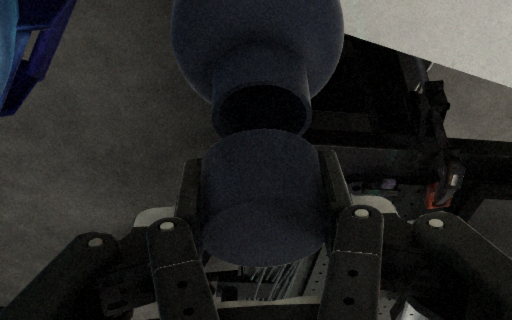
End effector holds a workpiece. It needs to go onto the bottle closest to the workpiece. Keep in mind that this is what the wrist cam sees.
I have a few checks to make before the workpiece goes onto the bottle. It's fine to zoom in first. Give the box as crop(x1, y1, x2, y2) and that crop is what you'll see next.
crop(140, 60, 380, 300)
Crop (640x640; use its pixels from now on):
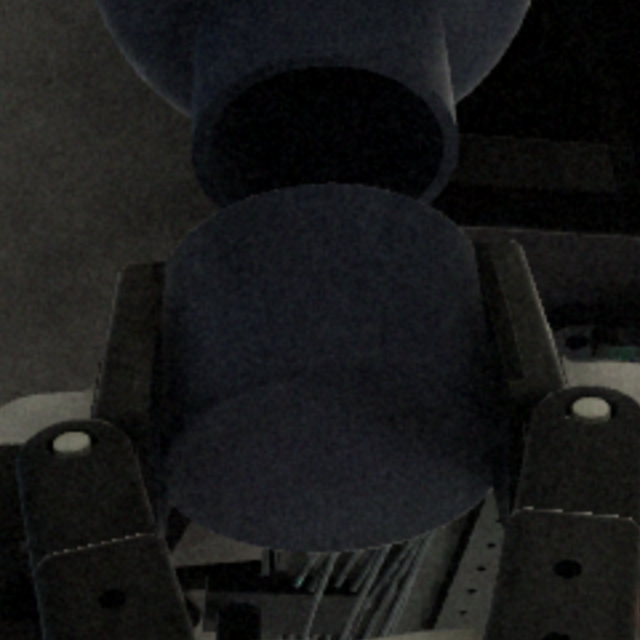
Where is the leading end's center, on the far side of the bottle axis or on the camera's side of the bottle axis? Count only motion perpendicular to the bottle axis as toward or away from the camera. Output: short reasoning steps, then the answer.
Leading end at [321, 288], bottle at [325, 155]
Gap along the axis ≈ 17.8 mm
Pushed straight on, it lands at [316, 189]
Its miss has a component of 33.7 px away from the camera
Scale that way ≈ 5.01 px/mm
Offset = 33.7 / 5.01 = 6.7 mm
Answer: far side
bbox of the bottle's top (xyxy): [190, 53, 457, 242]
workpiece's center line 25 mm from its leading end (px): [331, 449]
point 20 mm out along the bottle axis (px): [331, 267]
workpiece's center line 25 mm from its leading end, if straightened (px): [328, 448]
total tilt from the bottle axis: 1°
